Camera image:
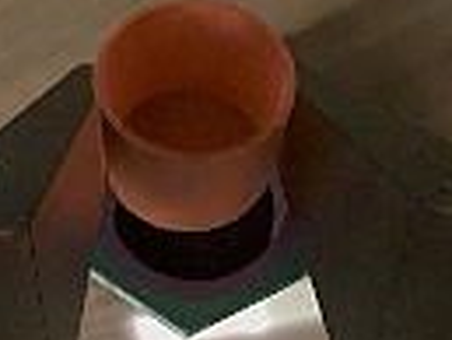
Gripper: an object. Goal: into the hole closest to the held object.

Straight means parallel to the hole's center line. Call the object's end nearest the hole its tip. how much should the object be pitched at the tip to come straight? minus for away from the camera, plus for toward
-11°
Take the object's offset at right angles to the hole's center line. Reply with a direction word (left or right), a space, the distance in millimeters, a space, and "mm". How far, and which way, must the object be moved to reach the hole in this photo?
right 2.1 mm
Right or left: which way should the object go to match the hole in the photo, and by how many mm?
Right, 2.1 mm
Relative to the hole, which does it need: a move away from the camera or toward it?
toward
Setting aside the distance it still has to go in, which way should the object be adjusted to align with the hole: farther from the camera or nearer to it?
Nearer
